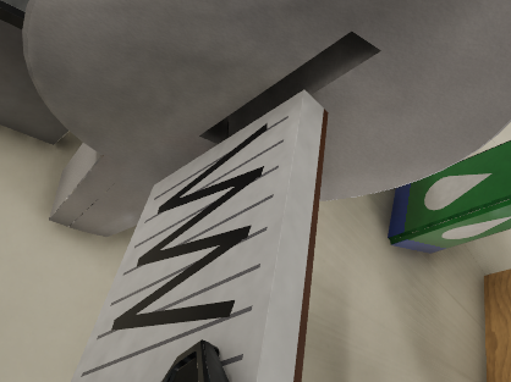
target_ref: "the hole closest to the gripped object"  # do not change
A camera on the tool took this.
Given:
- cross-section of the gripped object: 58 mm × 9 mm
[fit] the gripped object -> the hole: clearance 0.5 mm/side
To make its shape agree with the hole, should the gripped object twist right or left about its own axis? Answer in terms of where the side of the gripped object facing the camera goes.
Left
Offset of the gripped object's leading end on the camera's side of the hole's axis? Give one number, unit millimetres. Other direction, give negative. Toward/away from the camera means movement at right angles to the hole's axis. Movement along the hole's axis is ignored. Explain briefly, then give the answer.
Leading end at (233, 152), hole at (279, 98)
Gap along the axis ≈ 9.2 mm
Pushed straight in, it lands at (235, 123)
Its miss has a component of 26.7 px away from the camera
Scale that way ≈ 2.12 px/mm
Offset = 26.7 / 2.12 = 12.6 mm
So: -12.6
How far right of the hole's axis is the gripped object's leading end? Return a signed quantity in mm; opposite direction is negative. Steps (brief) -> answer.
Leading end at (233, 152), hole at (279, 98)
Gap along the axis ≈ 9.2 mm
Pushed straight in, it lands at (235, 123)
Its miss has a component of 43.3 px left
Scale that way ≈ 3.76 px/mm
Offset = 43.3 / 3.76 = 11.5 mm
So: -11.5
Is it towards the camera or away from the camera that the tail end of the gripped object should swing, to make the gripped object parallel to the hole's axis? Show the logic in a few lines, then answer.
If it were straight, the gripped object would be seen about 60° from end-on
It's seen about 45° from end-on
Its tail end leans 60 - 45 = 15° towards the camera, so its leading end points away from the camera
So: Away
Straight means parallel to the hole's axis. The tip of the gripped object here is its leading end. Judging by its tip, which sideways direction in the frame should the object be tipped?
Left
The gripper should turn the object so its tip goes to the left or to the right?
So the tip goes to the left.
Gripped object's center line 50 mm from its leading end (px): (182, 329)
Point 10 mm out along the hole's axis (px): (279, 131)
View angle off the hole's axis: 54 deg
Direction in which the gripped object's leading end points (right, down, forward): [0.16, -0.60, 0.78]
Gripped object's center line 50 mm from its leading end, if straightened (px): (218, 357)
